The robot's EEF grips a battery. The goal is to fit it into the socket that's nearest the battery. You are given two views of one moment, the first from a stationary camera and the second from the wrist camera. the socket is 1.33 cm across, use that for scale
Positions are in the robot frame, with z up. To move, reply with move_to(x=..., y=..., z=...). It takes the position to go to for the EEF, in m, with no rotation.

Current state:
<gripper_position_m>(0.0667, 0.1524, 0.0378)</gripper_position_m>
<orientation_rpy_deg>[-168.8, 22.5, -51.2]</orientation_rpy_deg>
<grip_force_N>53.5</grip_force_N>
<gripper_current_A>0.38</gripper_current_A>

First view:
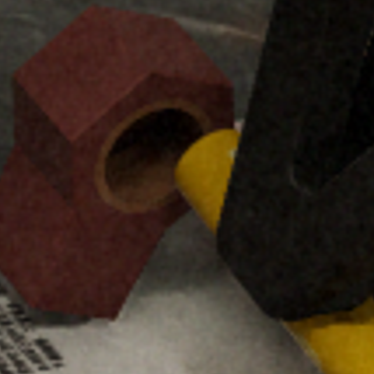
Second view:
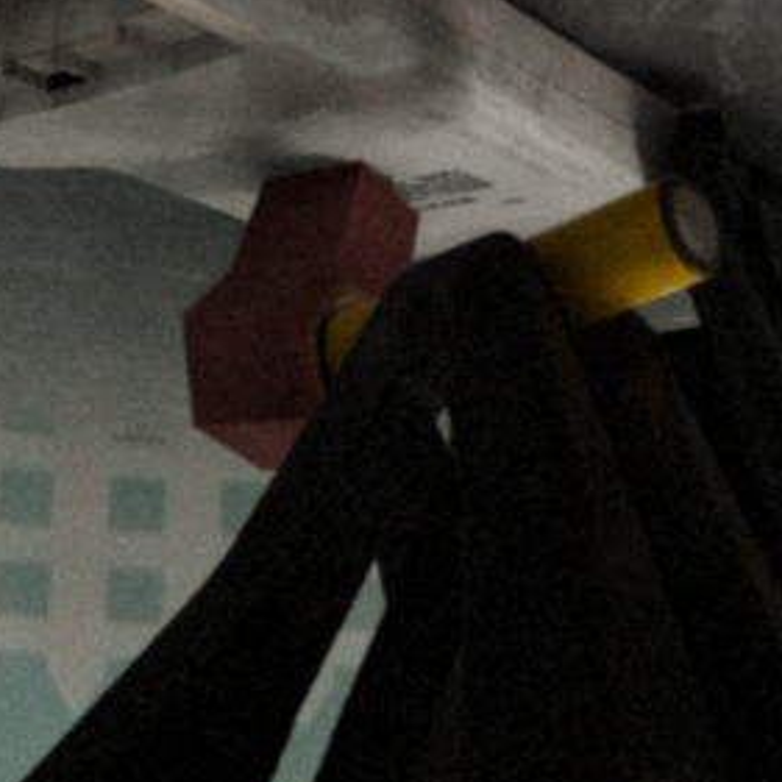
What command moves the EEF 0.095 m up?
move_to(x=0.0667, y=0.1524, z=0.1328)
